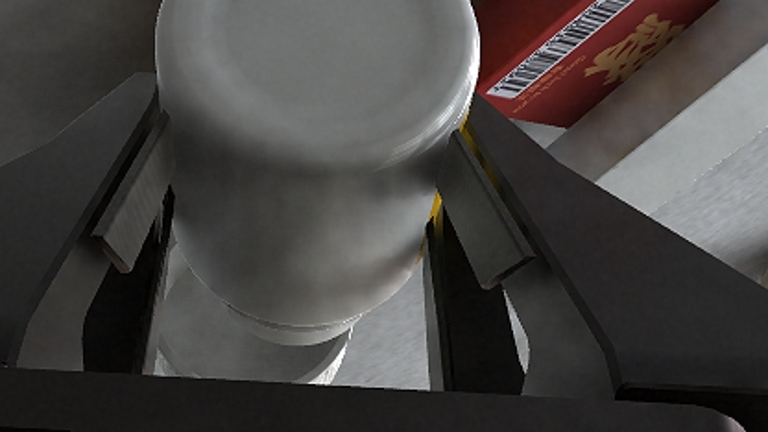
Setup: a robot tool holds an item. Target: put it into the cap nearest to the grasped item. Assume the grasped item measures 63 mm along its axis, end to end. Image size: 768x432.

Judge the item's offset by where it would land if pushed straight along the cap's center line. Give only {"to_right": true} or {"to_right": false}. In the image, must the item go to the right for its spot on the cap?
{"to_right": false}
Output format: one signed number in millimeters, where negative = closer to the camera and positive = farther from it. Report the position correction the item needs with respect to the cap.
-2
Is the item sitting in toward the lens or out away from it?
out
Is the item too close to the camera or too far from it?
Too far
